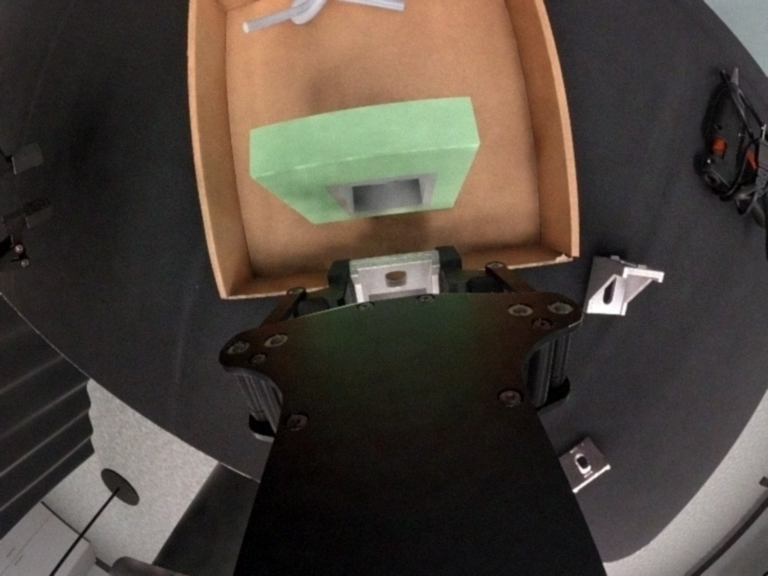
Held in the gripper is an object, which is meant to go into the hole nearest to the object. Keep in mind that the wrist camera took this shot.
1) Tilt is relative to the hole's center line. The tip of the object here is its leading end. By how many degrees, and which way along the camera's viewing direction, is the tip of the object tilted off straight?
15° away from the camera
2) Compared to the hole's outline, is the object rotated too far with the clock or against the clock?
with
